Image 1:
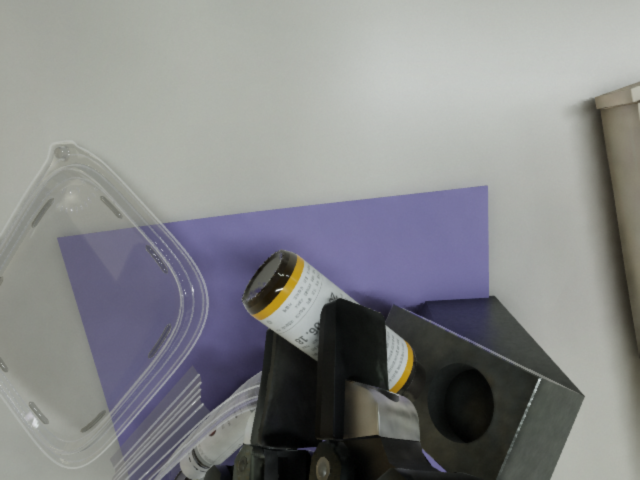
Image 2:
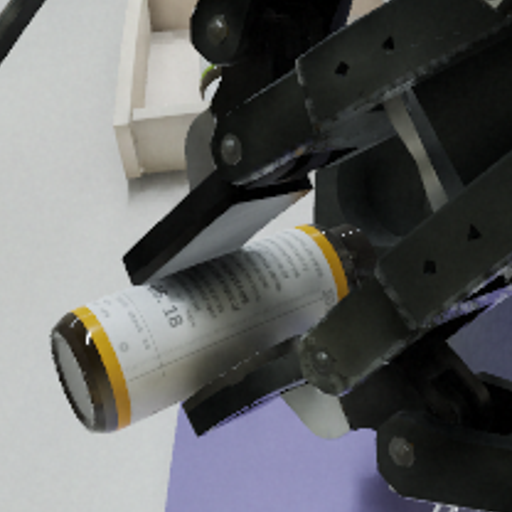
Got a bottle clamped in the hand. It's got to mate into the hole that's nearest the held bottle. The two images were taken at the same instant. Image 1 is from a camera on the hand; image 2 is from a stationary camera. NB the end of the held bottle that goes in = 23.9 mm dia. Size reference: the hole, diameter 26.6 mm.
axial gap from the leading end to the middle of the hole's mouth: 11.2 mm
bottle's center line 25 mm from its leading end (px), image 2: (262, 300)

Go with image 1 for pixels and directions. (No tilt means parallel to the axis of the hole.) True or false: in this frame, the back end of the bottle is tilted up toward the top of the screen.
True
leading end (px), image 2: (355, 263)
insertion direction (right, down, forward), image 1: [0.77, 0.39, 0.50]
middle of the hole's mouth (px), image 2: (379, 189)
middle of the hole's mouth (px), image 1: (458, 401)
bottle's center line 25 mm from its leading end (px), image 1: (360, 348)
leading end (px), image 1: (406, 382)
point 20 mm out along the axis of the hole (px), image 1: (422, 390)
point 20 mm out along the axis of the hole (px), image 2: (321, 201)
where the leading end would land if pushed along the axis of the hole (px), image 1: (425, 388)

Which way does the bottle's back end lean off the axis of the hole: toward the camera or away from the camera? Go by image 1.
away

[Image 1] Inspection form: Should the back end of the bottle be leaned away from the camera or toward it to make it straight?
The back end should be leaned 6.0° toward the camera.
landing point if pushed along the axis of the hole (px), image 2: (386, 254)

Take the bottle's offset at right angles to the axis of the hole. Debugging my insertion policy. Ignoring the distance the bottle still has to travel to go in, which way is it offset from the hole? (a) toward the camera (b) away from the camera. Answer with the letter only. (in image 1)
b
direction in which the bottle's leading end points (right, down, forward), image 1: [0.73, 0.61, 0.32]

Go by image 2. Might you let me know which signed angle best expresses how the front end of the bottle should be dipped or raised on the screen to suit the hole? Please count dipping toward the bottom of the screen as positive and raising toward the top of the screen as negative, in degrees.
+4.5°
